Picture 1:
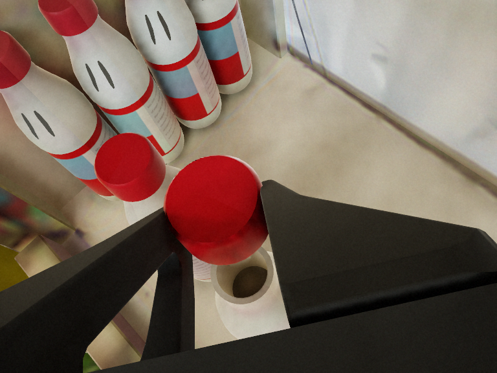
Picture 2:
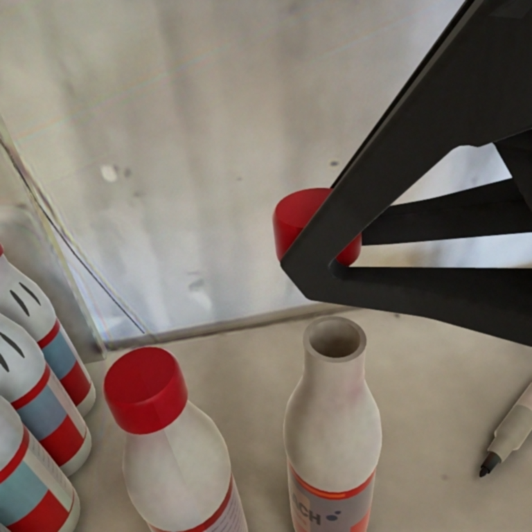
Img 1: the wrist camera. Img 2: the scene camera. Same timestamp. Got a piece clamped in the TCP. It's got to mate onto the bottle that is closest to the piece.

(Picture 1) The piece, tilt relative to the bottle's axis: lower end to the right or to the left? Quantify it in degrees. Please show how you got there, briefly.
Lower end at (225, 218)
10 mm back along its center line: (215, 204)
If it were straight, that would be at (217, 205)
The difference has a component of 1.6 px to the left
At about 4.03 px/mm, that's 1.6 / 4.03 = 0.4 mm
Its tail end leans asin(0.4 / 10) = 2° that way, so its lower end points to the right
So: right, 2°
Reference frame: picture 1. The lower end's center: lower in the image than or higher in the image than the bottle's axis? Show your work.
Lower end at (225, 218), bottle at (241, 271)
Gap along the axis ≈ 33.6 mm
Pushed straight on, it lands at (244, 251)
Its miss has a component of 20.0 px toward the top of the picture
Scale that way ≈ 2.96 px/mm
Offset = 20.0 / 2.96 = 6.8 mm
So: higher
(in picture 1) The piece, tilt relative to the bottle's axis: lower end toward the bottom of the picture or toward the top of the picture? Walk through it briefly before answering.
Lower end at (225, 218)
10 mm back along its center line: (215, 204)
If it were straight, that would be at (217, 205)
The difference has a component of 1.3 px toward the top of the picture
At about 3.85 px/mm, that's 1.3 / 3.85 = 0.3 mm
Its tail end leans asin(0.3 / 10) = 2° that way, so its lower end points toward the bottom of the picture
So: down
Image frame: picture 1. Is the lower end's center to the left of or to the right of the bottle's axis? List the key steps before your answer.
Lower end at (225, 218), bottle at (241, 271)
Gap along the axis ≈ 33.6 mm
Pushed straight on, it lands at (244, 251)
Its miss has a component of 2.9 px to the right
Scale that way ≈ 2.96 px/mm
Offset = 2.9 / 2.96 = 1.0 mm
So: right
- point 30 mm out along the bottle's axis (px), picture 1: (223, 247)
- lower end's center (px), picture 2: (317, 248)
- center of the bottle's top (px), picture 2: (334, 338)
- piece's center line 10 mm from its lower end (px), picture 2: (316, 220)
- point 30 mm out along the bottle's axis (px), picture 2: (336, 266)
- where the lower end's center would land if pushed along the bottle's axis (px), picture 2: (318, 328)
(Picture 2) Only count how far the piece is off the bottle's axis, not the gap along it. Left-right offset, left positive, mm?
5.5 mm
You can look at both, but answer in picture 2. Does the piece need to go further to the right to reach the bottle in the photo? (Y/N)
Y
